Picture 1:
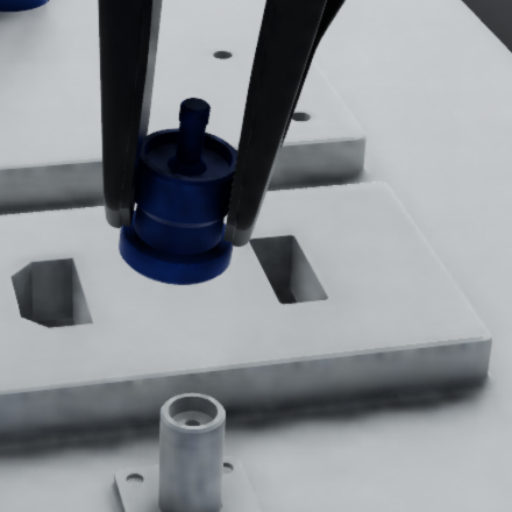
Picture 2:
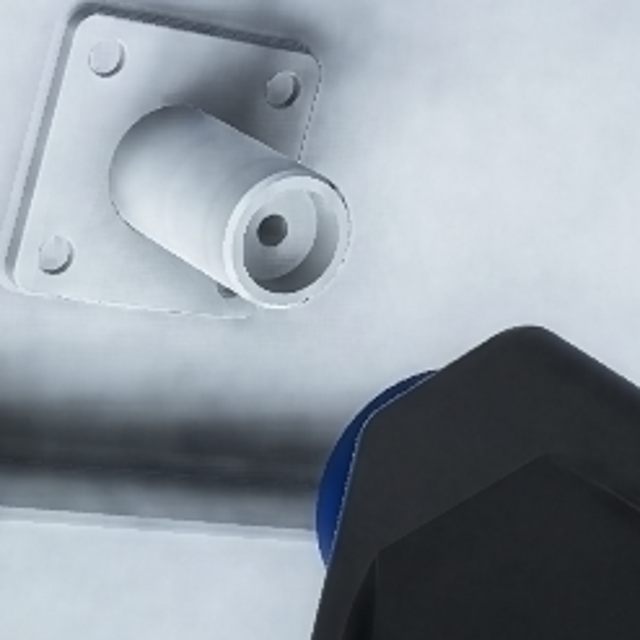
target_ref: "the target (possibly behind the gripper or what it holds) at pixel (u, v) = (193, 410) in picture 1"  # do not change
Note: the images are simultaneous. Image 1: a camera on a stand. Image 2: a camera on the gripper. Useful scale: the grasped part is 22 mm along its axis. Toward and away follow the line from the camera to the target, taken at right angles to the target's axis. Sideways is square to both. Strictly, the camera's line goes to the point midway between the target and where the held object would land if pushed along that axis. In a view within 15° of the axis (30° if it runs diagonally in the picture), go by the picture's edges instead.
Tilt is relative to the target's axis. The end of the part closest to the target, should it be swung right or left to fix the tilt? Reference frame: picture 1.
It should be swung right.

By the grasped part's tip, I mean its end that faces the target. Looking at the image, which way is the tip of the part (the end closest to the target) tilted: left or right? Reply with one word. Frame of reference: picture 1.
left

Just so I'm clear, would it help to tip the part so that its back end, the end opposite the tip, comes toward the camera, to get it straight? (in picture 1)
No

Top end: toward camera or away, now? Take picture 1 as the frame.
toward

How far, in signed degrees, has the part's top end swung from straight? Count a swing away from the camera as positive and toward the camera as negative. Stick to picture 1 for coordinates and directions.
-3.1°

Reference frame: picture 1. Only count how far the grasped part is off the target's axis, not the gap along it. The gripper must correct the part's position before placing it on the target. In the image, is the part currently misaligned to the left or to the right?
To the left

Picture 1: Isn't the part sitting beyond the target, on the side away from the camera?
Yes

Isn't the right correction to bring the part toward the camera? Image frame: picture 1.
Yes

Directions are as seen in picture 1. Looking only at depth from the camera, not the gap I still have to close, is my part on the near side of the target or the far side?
It's on the far side.
